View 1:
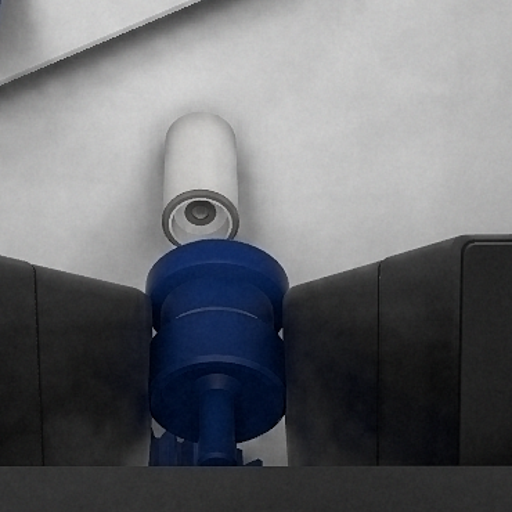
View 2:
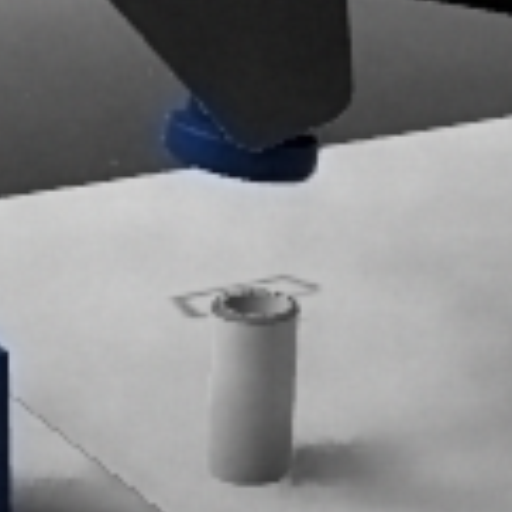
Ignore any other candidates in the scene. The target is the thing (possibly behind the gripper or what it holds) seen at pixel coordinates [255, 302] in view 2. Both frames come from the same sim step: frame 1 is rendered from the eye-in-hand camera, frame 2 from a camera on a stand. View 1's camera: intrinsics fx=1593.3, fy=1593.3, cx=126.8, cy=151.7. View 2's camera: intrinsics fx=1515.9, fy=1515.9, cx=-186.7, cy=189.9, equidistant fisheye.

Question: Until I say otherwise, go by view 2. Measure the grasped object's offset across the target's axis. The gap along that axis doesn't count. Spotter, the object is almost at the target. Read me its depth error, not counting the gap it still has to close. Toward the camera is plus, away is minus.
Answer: -1 mm
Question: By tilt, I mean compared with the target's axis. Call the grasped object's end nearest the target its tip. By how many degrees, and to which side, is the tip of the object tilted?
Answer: 10.2° to the left
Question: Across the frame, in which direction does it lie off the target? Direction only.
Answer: left
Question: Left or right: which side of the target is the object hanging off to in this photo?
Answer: left
